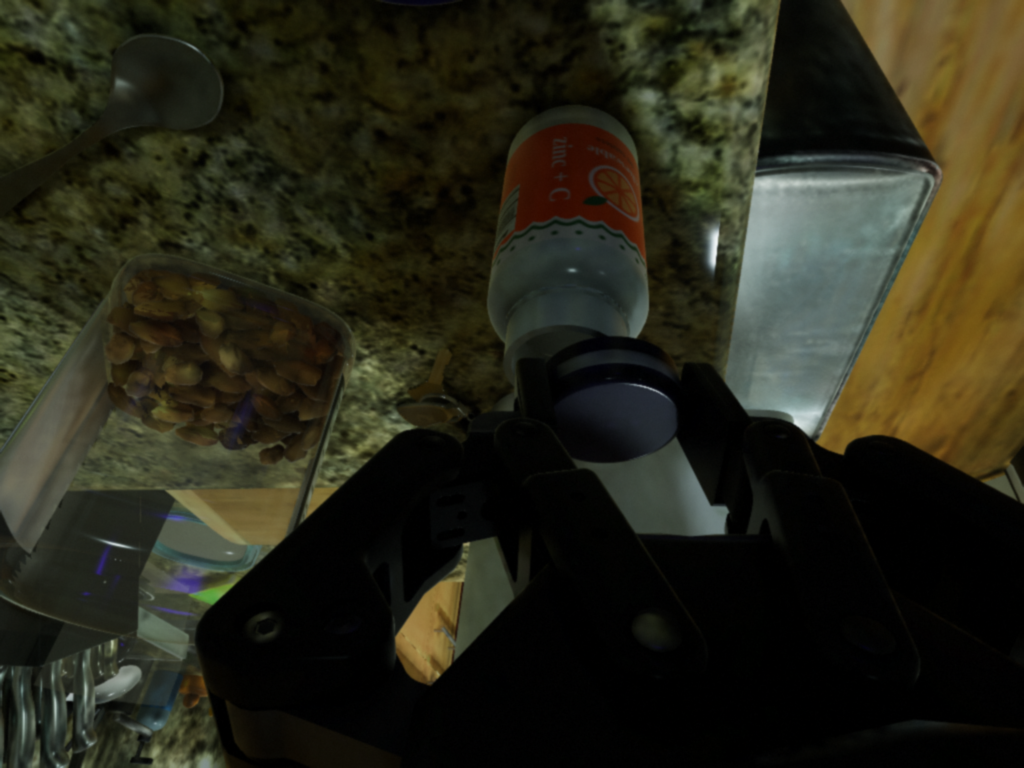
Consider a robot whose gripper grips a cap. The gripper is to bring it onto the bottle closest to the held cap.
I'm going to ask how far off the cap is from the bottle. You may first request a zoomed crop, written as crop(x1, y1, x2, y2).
crop(430, 150, 810, 530)
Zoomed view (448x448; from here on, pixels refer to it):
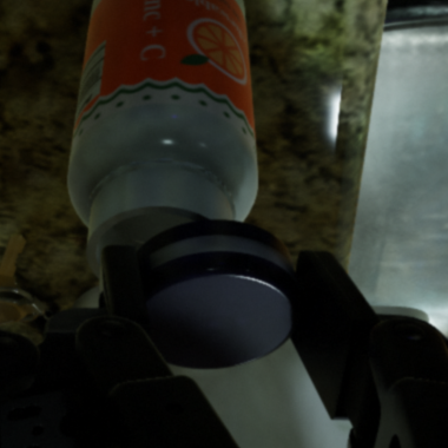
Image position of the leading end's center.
(207, 275)
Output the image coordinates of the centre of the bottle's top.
(159, 257)
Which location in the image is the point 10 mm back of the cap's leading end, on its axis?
(211, 309)
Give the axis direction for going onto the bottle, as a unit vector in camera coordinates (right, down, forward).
[0.08, -0.78, 0.62]
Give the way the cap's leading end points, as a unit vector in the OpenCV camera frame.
[0.01, -0.77, 0.64]
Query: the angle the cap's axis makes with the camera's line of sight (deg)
50.7
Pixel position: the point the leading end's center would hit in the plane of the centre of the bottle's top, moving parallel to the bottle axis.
(207, 260)
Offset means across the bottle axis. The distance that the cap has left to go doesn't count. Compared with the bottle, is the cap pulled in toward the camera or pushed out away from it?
Pushed out
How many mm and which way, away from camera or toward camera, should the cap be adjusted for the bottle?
1.0 mm toward the camera.
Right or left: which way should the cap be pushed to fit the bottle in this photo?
It should be pushed to the left.
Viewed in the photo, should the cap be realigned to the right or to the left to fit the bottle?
Left
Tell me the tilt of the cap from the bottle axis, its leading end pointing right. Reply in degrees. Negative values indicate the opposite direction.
-3.7
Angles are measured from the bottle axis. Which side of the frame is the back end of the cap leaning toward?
Right
